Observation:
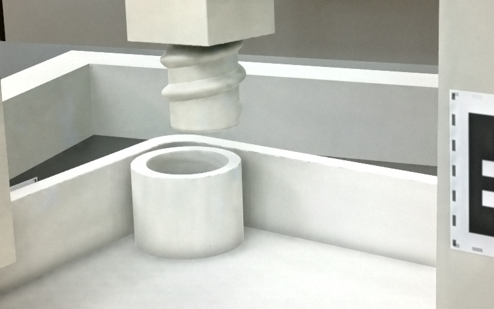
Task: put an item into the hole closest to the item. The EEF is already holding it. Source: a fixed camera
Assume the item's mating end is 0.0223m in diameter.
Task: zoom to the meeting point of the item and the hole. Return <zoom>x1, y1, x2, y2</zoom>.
<zoom>120, 0, 360, 240</zoom>
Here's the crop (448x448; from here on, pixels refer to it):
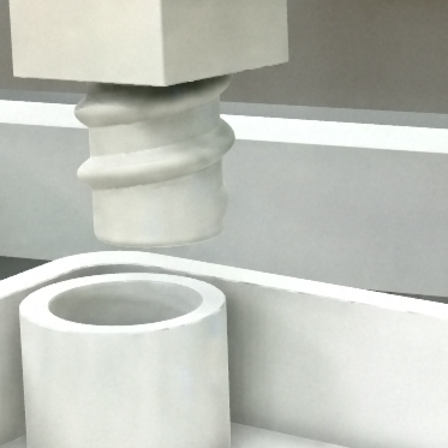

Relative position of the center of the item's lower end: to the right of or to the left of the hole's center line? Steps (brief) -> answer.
Lower end at x=159, y=236, hole at x=124, y=302
Gap along the axis ≈ 12.6 mm
Pushed straight in, it lands at x=163, y=314
Its miss has a component of 38.2 px to the right
Scale that way ≈ 6.38 px/mm
Offset = 38.2 / 6.38 = 6.0 mm
Final answer: Right

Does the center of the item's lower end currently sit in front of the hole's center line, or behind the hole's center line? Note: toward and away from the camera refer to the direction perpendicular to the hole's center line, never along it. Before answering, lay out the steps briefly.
Lower end at x=159, y=236, hole at x=124, y=302
Gap along the axis ≈ 12.6 mm
Pushed straight in, it lands at x=163, y=314
Its miss has a component of 13.6 px toward the viewer
Scale that way ≈ 1.87 px/mm
Offset = 13.6 / 1.87 = 7.3 mm
Final answer: In front

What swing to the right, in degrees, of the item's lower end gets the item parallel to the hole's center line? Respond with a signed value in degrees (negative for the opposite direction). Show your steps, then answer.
Lower end at x=159, y=236
30 mm back along its center line: x=150, y=42
If it were straight, that would be at x=152, y=44
The difference has a component of 1.2 px to the left
At about 6.62 px/mm, that's 1.2 / 6.62 = 0.2 mm
Its back end leans asin(0.2 / 30) = 0° that way
Final answer: 0

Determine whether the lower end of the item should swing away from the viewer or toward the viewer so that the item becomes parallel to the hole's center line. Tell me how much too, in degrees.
Away, 5 deg

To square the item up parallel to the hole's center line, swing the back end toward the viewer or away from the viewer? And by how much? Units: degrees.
Toward, 5 deg
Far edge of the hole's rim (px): x=123, y=280
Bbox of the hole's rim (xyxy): [48, 280, 200, 325]
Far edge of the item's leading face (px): x=158, y=224
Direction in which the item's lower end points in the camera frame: [0.04, 0.98, 0.21]
